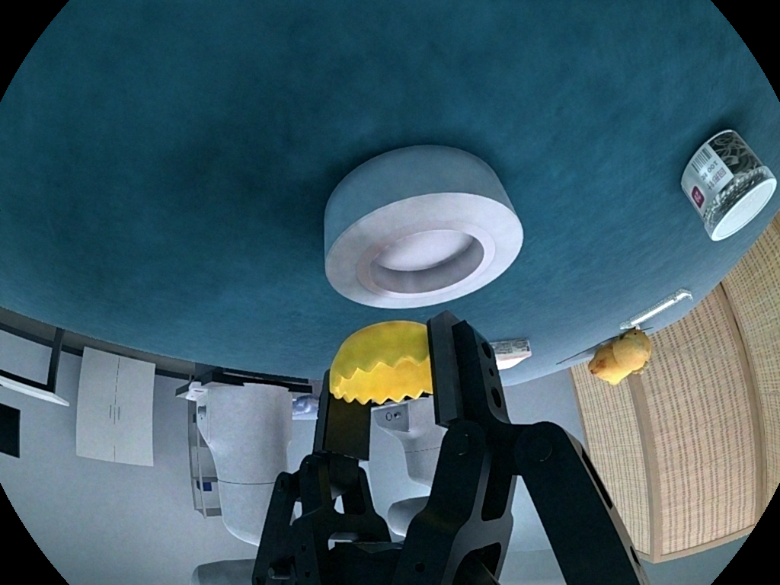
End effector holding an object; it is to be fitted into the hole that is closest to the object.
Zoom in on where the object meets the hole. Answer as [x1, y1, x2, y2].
[200, 130, 510, 440]
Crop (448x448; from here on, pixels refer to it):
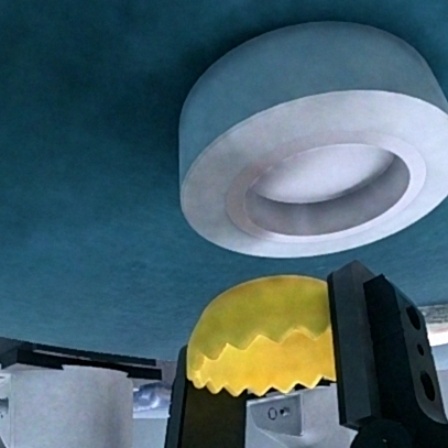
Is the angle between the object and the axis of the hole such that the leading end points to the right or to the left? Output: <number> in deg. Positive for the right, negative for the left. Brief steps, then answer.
Leading end at (272, 299)
20 mm back along its center line: (282, 370)
If it were straight, that would be at (282, 372)
The difference has a component of 1.7 px to the right
At about 3.95 px/mm, that's 1.7 / 3.95 = 0.4 mm
Its rear end leans asin(0.4 / 20) = 1° that way, so its leading end points to the left
Answer: -1
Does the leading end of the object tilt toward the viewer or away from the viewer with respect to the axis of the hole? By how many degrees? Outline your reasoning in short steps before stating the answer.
If it were straight, the object would be seen about 72° from end-on
It's seen about 64° from end-on
Its rear end leans 72 - 64 = 8° toward the viewer, so its leading end points away from the viewer
Answer: 8 deg away
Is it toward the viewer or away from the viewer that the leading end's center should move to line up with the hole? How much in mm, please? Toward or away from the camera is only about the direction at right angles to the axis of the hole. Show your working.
Leading end at (272, 299), hole at (328, 197)
Gap along the axis ≈ 23.5 mm
Pushed straight in, it lands at (261, 223)
Its miss has a component of 13.8 px away from the viewer
Scale that way ≈ 1.72 px/mm
Offset = 13.8 / 1.72 = 8.0 mm
Answer: 8.0 mm toward
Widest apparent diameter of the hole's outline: 169 px
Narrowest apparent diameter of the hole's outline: 87 px
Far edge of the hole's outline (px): (329, 233)
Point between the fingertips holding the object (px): (281, 336)
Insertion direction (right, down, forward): [-0.14, -0.89, 0.44]
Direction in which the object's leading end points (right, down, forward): [-0.14, -0.81, 0.56]
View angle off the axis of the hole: 60 deg
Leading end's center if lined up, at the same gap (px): (346, 276)
